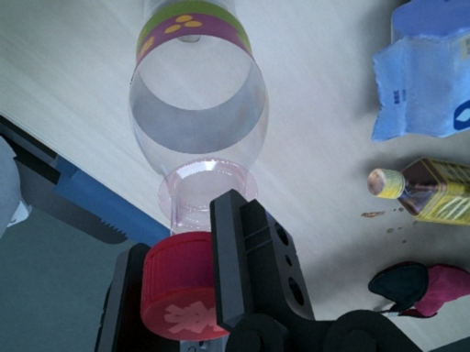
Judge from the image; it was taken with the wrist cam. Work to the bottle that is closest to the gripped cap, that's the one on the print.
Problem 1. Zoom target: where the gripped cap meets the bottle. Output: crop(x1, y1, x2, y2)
crop(90, 122, 320, 352)
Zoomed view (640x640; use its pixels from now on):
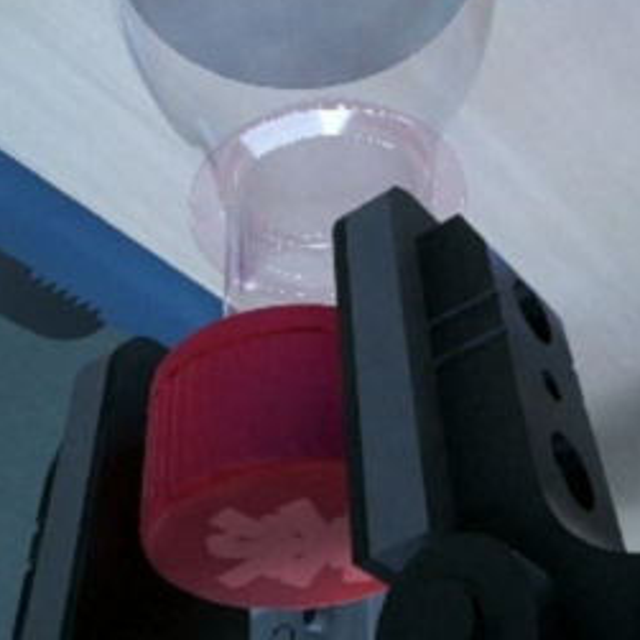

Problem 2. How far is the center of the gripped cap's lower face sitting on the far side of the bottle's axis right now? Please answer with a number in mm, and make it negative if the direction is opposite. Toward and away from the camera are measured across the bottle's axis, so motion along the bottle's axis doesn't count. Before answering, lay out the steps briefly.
Leading end at (297, 394), bottle at (339, 310)
Gap along the axis ≈ 8.4 mm
Pushed straight on, it lands at (293, 329)
Its miss has a component of 14.1 px away from the camera
Scale that way ≈ 5.87 px/mm
Offset = 14.1 / 5.87 = 2.4 mm
Final answer: 2.4

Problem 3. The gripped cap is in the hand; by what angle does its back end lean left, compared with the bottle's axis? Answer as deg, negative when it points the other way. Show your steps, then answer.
Leading end at (297, 394)
10 mm back along its center line: (299, 482)
If it were straight, that would be at (302, 482)
The difference has a component of 2.7 px left
At about 10.56 px/mm, that's 2.7 / 10.56 = 0.3 mm
Its back end leans asin(0.3 / 10) = 2° that way, so its leading end points right
Final answer: 2

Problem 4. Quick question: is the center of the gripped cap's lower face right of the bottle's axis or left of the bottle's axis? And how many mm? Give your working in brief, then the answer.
Leading end at (297, 394), bottle at (339, 310)
Gap along the axis ≈ 8.4 mm
Pushed straight on, it lands at (293, 329)
Its miss has a component of 47.2 px left
Scale that way ≈ 9.25 px/mm
Offset = 47.2 / 9.25 = 5.1 mm
Final answer: left, 5.1 mm

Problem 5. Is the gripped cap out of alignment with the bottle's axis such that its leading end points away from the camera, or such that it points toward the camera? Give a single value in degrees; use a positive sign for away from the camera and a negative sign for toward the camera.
0
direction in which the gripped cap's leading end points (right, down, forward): [-0.10, -0.67, 0.74]
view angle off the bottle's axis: 51 degrees
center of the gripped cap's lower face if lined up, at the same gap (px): (346, 375)
